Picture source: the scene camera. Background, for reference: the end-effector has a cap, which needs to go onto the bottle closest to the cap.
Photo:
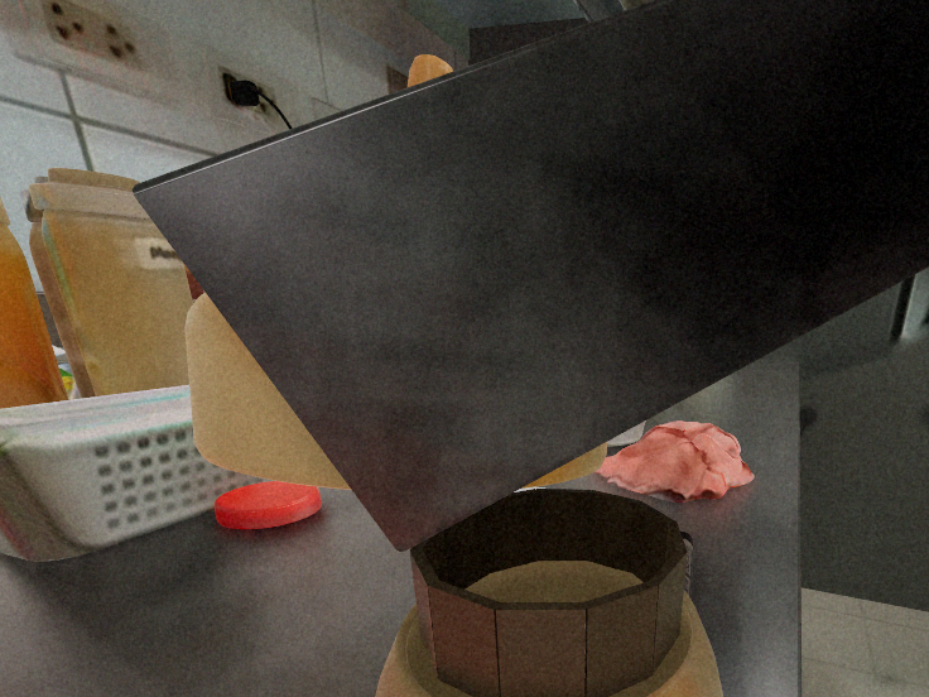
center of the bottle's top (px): [554, 534]
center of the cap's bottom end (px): [430, 452]
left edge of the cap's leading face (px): [218, 442]
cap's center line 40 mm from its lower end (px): [433, 74]
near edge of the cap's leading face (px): [404, 497]
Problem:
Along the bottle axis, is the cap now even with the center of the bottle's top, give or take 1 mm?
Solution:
no
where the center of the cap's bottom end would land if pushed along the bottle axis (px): [439, 543]
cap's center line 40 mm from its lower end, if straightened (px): [389, 40]
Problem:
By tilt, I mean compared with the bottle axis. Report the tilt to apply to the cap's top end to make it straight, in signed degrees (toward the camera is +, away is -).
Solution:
+7°
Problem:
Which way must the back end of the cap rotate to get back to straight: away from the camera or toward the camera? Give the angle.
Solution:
Toward the camera, 7°
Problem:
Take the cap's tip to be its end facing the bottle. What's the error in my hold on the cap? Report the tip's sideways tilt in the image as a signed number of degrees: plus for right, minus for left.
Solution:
-5°
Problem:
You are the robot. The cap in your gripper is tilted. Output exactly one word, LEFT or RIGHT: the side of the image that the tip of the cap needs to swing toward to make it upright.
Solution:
RIGHT
